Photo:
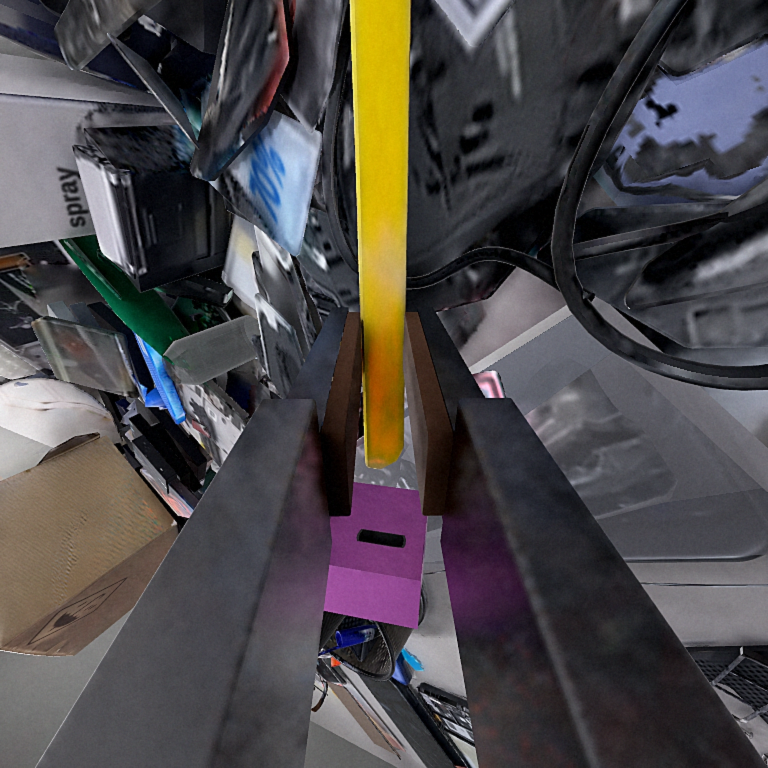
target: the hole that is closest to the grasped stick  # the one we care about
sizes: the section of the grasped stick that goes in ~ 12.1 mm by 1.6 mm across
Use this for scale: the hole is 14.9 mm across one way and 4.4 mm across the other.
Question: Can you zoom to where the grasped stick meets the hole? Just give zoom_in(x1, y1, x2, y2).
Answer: zoom_in(240, 310, 510, 580)
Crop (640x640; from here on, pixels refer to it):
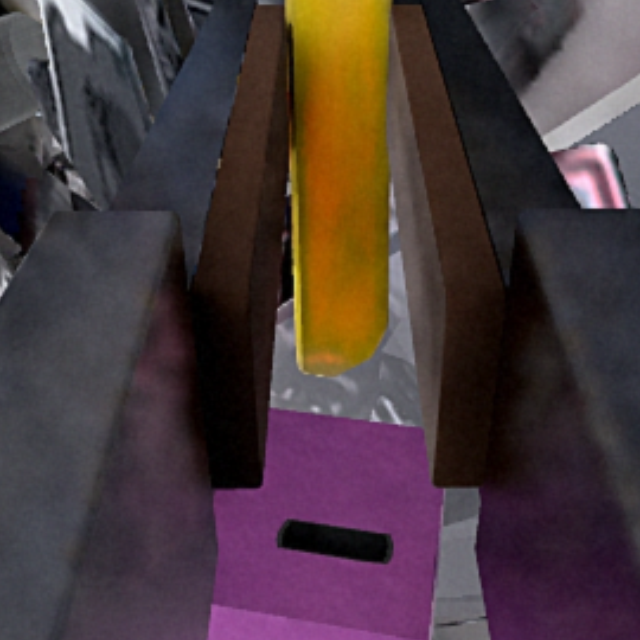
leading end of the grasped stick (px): (341, 373)
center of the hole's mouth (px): (334, 541)
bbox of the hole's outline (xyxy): [281, 521, 387, 561]
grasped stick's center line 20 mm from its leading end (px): (340, 242)
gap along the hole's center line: 28.6 mm
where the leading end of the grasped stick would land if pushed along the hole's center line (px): (345, 517)
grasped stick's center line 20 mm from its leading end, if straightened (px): (338, 245)

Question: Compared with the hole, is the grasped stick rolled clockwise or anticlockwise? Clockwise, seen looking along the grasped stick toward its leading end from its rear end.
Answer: anticlockwise

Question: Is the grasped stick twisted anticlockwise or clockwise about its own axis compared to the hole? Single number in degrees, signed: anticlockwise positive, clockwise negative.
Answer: 34

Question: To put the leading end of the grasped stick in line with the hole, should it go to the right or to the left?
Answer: left

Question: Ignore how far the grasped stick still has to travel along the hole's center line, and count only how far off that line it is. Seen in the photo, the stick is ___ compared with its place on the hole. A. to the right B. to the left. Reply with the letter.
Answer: A

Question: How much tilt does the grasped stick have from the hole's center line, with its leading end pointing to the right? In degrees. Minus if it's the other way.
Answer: -1

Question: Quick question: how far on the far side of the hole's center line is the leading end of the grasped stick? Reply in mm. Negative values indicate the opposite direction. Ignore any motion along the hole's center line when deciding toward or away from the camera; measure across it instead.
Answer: 3.8

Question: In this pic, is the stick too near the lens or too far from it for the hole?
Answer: Too far

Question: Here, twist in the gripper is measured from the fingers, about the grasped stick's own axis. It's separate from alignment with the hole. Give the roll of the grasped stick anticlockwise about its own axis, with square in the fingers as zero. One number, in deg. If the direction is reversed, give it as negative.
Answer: 23

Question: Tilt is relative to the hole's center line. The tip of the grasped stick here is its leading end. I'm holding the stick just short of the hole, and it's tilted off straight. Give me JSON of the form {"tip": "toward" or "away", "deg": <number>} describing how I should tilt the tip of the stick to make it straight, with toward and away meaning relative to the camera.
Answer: {"tip": "away", "deg": 2}

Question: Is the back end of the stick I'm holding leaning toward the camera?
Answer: No.
